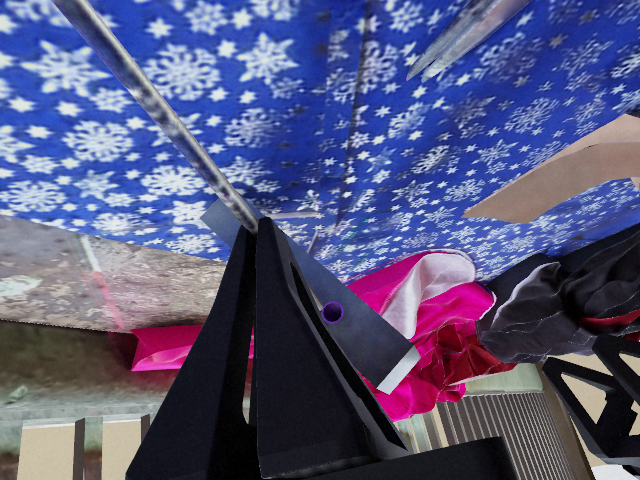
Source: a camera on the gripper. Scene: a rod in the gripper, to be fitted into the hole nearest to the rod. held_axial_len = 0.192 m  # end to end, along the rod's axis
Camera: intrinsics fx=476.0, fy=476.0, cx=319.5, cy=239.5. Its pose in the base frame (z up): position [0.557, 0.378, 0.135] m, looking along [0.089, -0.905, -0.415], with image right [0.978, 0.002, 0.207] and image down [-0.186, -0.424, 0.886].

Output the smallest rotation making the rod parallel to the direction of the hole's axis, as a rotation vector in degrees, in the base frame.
[9, 3, -1]
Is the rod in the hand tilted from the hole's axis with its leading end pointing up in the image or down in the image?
down
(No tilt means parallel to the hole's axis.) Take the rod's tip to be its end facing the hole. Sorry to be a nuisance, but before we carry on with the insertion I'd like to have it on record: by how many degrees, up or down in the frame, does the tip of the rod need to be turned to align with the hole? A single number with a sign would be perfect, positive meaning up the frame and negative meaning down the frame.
+9°
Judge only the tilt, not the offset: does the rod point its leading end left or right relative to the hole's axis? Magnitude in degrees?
3° right
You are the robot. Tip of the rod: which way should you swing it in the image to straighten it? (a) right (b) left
b
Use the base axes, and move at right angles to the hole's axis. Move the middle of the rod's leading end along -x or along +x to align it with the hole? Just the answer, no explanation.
+x
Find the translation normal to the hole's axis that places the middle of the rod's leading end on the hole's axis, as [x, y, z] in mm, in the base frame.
[2.6, 0.7, 0.7]
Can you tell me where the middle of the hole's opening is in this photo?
(332, 312)
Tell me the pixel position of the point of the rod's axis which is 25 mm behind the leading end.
(300, 282)
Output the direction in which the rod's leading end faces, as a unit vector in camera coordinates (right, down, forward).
[0.31, 0.49, 0.81]
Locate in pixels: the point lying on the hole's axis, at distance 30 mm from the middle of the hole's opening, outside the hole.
(312, 294)
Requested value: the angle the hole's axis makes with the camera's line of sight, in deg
19
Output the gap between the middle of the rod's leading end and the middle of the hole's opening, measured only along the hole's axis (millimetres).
8.3
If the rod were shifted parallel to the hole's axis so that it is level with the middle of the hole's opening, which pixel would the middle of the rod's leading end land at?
(326, 312)
